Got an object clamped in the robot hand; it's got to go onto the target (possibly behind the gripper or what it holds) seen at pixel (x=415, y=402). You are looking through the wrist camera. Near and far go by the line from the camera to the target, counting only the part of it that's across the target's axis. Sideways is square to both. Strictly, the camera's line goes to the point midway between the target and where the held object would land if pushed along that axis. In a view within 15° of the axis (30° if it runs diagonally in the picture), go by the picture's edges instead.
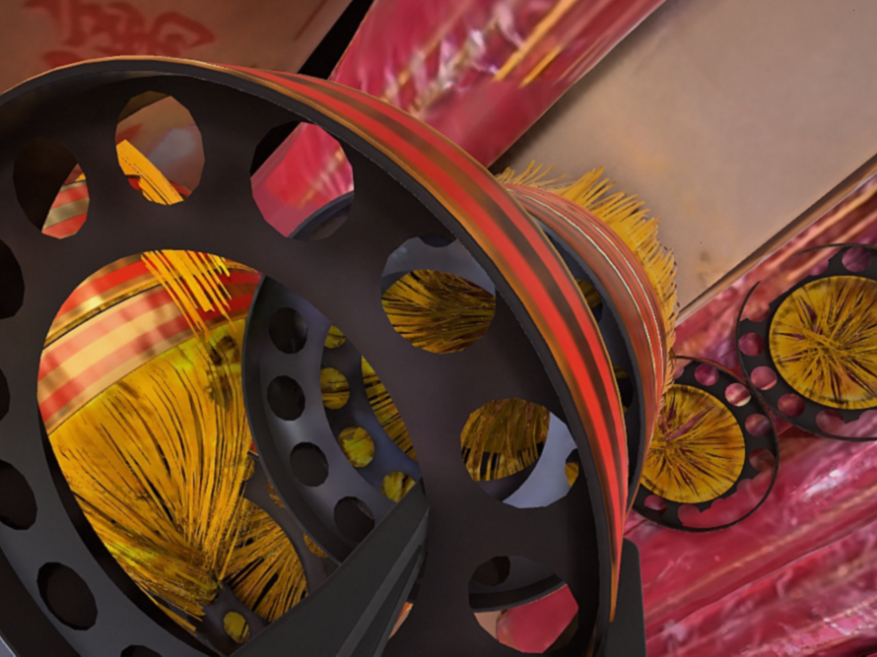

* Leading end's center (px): (274, 428)
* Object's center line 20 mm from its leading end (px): (218, 472)
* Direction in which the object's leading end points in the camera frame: [0.33, -0.24, 0.91]
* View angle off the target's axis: 32°
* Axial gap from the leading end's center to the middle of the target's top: 81.5 mm
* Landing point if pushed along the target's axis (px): (419, 352)
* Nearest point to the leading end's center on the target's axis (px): (270, 502)
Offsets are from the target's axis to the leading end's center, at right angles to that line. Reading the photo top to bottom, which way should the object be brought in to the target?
Toward the bottom
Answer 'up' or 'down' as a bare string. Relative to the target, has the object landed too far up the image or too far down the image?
up
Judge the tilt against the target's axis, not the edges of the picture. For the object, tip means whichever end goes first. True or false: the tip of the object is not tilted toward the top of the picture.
False
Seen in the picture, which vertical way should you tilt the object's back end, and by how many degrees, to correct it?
Up, 8°
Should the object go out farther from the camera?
Yes
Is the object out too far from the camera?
No
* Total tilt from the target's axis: 8°
